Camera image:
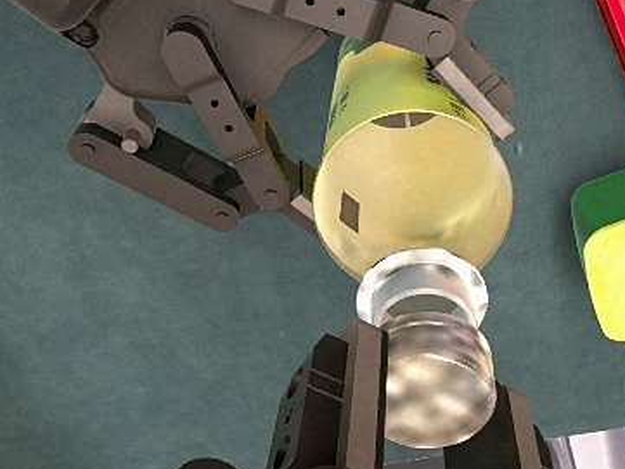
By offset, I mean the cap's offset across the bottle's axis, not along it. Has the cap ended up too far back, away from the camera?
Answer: No
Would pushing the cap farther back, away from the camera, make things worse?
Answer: No
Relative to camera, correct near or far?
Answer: Far
